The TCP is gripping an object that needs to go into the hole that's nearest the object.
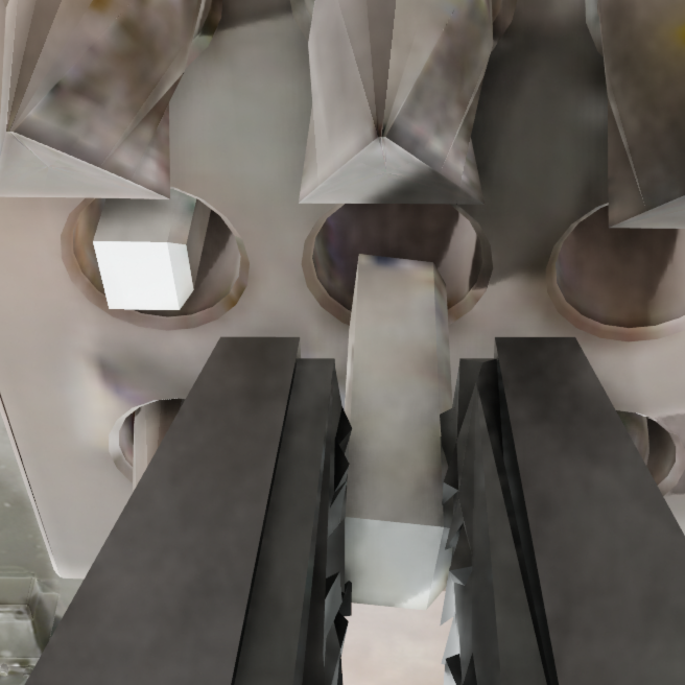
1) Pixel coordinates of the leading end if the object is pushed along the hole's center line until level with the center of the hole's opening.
x=398, y=272
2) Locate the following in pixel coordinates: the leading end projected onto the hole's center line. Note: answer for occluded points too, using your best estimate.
x=395, y=291
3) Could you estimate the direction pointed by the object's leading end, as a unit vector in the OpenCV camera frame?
[0.02, -0.64, 0.77]
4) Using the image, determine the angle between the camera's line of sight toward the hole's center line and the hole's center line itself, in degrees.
40
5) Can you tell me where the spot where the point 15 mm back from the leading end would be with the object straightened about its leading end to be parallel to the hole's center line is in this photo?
x=388, y=462
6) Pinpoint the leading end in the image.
x=397, y=297
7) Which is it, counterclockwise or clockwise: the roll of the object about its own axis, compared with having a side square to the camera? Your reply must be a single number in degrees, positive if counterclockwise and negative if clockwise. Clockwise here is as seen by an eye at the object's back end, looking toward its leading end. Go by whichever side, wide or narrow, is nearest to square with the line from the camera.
-7
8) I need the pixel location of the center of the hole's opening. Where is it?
x=397, y=266
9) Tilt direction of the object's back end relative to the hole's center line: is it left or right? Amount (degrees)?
1° right
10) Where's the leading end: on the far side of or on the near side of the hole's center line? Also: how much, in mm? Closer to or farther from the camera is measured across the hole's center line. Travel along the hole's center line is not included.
0.5 mm to the far side
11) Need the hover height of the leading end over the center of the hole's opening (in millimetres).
2.6
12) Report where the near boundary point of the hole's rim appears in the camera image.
x=400, y=195
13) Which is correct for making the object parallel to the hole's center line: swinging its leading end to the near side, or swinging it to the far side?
Near side
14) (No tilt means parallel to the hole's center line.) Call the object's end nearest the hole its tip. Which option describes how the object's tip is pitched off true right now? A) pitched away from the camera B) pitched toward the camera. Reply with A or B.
A
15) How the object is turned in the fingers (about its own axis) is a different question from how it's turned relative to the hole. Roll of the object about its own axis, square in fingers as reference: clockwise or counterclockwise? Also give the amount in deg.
7° clockwise
